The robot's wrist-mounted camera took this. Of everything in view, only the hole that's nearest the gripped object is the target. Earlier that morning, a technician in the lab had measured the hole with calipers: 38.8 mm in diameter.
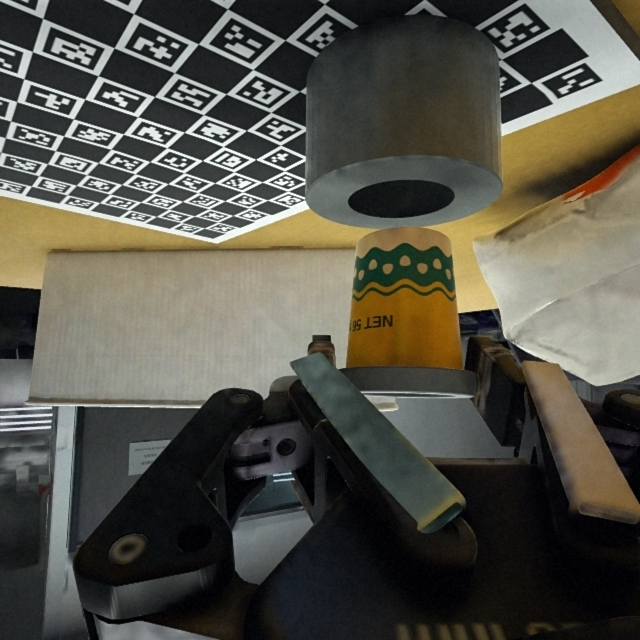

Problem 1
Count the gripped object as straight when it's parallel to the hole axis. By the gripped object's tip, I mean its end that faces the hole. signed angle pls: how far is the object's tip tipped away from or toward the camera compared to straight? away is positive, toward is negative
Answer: +6°
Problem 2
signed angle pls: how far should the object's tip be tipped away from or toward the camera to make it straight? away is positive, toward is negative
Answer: -6°
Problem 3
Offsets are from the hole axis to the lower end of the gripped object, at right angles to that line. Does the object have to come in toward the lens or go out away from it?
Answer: in
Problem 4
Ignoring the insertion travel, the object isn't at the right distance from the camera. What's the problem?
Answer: It's too far from the camera.
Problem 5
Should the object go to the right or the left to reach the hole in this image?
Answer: The left
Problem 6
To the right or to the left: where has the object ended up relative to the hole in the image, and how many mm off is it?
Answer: To the right, 1 mm
